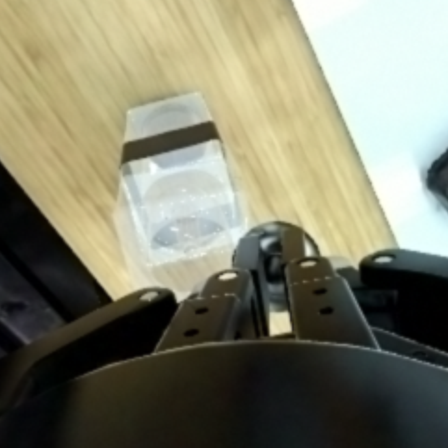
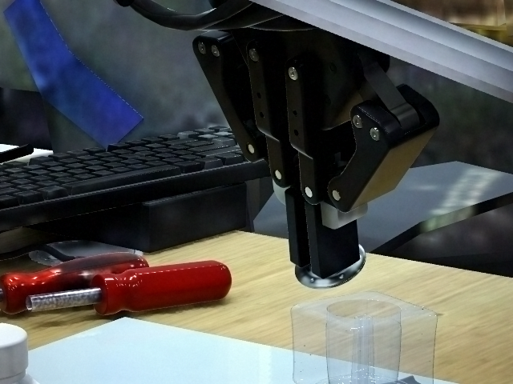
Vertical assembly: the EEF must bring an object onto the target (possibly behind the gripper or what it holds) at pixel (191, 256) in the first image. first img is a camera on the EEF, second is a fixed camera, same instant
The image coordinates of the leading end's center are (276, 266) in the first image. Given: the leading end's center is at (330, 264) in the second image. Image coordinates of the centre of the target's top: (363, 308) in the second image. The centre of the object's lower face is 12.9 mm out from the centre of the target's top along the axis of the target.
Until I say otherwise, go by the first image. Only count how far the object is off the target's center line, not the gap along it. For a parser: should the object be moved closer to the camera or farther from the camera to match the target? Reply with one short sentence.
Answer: It should be moved closer to the camera.
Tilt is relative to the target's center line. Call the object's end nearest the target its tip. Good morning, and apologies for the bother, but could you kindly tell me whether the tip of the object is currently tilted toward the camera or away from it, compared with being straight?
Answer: Away
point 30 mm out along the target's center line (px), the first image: (199, 305)
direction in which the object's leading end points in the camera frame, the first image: [0.04, 0.03, 1.00]
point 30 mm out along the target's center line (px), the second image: (364, 239)
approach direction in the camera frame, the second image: [0.00, 0.98, 0.21]
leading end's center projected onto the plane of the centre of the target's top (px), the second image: (330, 293)
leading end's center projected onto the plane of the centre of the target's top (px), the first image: (269, 248)
